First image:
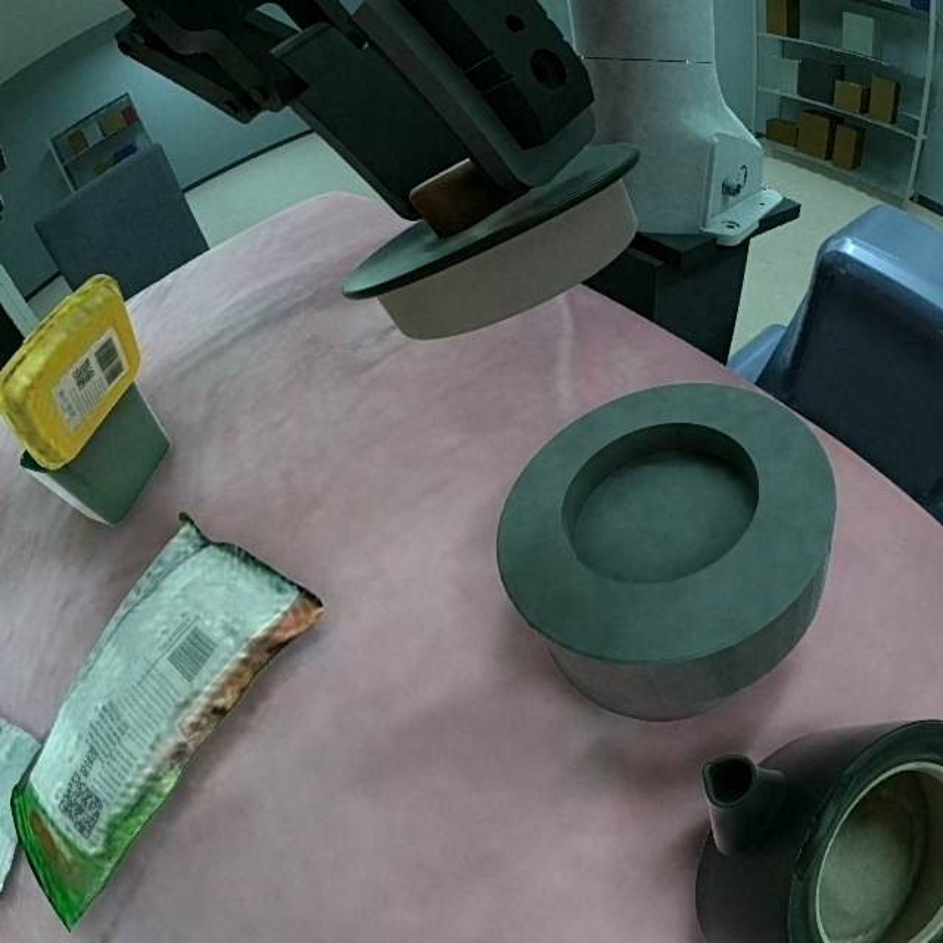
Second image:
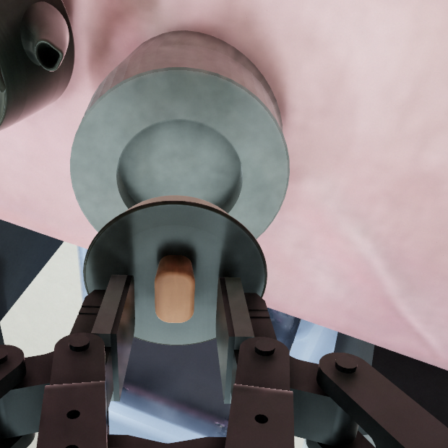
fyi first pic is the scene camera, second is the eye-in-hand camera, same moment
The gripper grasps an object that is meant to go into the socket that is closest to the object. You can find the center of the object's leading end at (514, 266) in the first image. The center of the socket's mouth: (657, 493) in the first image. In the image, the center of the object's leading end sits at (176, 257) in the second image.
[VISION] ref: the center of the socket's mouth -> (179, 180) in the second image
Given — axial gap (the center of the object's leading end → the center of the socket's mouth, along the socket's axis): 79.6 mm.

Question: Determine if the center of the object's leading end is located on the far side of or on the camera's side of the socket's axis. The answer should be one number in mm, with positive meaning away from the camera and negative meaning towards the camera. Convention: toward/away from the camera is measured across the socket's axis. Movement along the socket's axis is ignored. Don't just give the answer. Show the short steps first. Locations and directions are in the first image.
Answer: The first image: leading end at (514, 266), socket at (657, 493)
The second image: leading end at (176, 257), socket at (179, 180)
Let g be the gap along the axis, d the offset away from the first image's camera, and s the offset to the right in the first image
s ≈ -10.3 mm
In the first image it looks 48.4 mm out along the axis: 0.68 g + 0.73 d + 0.04 s = 48.4
In the second image it looks 0.1 mm across the axis (right is positive): 0.82 d - 0.57 s = 0.1
Solving: g = 79.3 mm, d = -7.0 mm
Answer: -7.0

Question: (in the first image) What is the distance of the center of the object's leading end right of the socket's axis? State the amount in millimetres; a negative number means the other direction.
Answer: -10.3
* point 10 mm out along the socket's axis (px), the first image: (649, 470)
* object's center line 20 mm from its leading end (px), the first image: (465, 176)
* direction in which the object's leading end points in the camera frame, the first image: [0.46, 0.68, 0.57]
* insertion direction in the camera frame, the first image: [0.46, 0.67, 0.57]
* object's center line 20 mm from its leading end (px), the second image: (174, 294)
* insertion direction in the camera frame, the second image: [0.02, -0.62, 0.78]
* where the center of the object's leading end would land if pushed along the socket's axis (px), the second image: (181, 156)
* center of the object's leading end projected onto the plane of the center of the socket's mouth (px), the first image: (630, 522)

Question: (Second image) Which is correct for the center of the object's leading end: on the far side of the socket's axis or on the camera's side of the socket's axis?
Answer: camera's side
